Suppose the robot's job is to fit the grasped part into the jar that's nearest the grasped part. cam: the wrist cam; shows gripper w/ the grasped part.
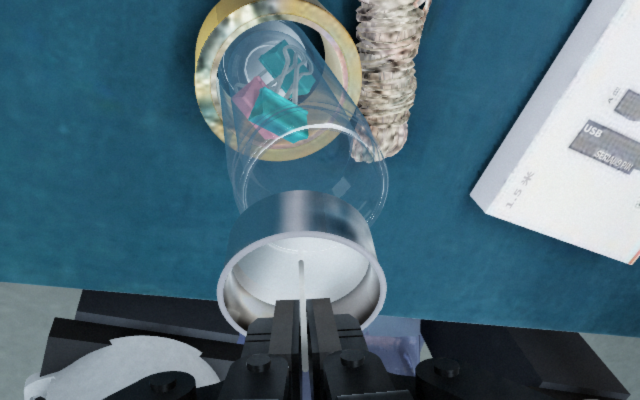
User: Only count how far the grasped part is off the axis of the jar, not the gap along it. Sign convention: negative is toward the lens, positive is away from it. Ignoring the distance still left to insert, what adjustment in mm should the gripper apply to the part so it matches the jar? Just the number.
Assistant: 5
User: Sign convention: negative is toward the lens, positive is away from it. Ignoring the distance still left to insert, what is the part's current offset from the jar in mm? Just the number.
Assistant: -5
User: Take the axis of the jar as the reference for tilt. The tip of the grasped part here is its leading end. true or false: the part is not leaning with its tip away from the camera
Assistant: true
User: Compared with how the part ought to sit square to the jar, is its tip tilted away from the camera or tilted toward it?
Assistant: Toward it
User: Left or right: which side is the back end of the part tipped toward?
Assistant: Left
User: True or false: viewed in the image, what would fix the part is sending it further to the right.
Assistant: True
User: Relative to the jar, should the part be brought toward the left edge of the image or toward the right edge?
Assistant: It should be brought toward the right edge.
